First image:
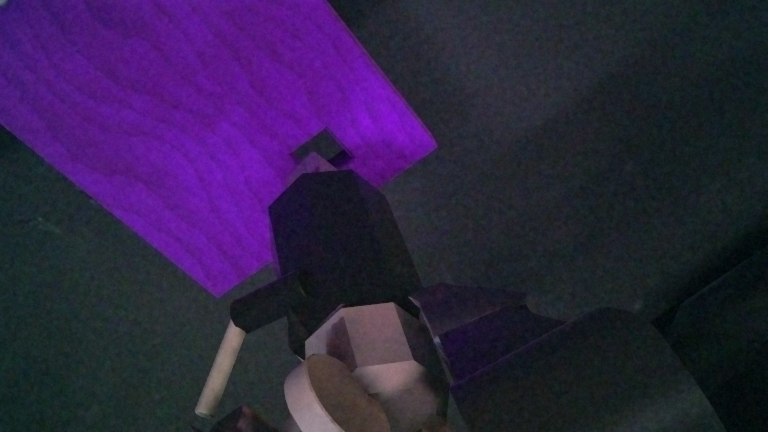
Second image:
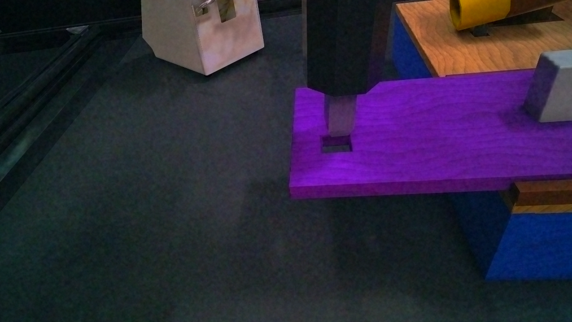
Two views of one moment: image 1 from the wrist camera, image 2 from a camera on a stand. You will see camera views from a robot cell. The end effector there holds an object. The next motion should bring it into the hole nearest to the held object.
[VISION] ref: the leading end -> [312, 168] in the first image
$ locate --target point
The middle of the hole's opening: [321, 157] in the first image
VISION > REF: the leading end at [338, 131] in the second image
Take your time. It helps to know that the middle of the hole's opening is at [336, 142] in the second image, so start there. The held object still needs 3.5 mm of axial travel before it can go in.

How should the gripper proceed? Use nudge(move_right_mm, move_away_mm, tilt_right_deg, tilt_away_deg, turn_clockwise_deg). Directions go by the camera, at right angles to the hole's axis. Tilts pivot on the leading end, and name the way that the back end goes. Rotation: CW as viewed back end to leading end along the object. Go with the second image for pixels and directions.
nudge(-0.9, -2.8, -4, 2, 9)

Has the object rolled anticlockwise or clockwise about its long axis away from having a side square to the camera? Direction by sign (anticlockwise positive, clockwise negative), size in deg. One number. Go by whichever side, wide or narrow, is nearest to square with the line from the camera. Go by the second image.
14

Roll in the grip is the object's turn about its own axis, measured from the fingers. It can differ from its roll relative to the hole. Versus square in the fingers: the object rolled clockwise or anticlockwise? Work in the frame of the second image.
Anticlockwise
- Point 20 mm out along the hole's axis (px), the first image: [335, 204]
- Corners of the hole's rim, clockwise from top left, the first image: [288, 155], [326, 128], [353, 158], [316, 184]
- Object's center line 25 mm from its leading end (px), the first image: [328, 223]
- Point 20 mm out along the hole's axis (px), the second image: [334, 98]
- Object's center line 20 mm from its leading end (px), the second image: [340, 87]
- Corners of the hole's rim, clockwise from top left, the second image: [321, 134], [349, 133], [352, 150], [321, 152]
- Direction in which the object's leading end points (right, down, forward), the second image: [0.05, 0.75, 0.66]
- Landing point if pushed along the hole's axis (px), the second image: [338, 138]
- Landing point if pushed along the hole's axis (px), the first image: [309, 160]

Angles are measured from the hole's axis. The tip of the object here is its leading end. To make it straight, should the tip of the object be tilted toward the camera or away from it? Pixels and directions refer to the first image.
The tip should be tilted 4° toward the camera.
